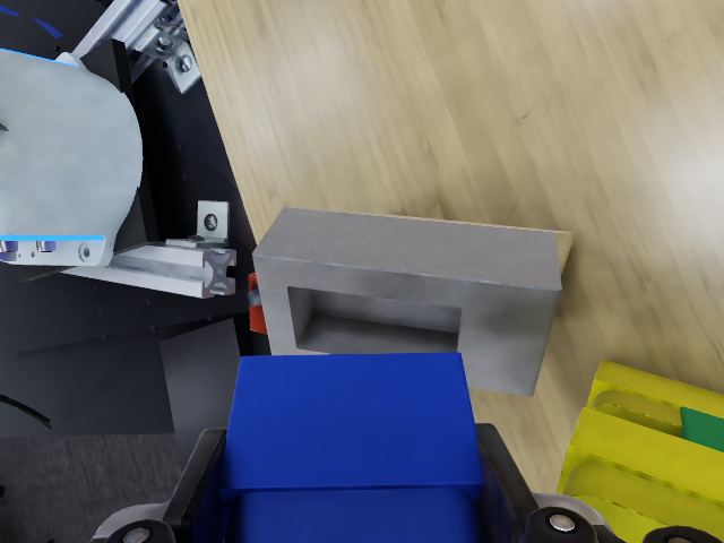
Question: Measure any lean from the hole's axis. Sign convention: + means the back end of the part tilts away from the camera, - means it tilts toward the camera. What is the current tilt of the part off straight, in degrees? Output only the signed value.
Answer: +3
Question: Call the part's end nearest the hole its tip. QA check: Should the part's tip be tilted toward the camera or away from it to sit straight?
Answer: The tip should be tilted 3° away from the camera.
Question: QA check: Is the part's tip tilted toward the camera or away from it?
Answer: The tip is tilted 3° toward the camera.
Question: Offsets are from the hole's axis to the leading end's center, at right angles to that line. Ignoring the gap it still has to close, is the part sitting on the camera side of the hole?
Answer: Yes
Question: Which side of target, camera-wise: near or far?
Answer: Near.
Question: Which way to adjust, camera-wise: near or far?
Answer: Far.
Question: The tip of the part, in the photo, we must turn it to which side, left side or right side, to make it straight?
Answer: right
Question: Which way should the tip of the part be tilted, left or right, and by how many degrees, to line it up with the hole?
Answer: Right, 15 degrees
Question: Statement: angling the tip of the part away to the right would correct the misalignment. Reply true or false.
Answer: true
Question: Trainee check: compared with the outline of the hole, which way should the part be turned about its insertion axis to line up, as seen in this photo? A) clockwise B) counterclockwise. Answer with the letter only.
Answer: B
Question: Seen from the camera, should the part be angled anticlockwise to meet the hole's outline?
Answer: Yes
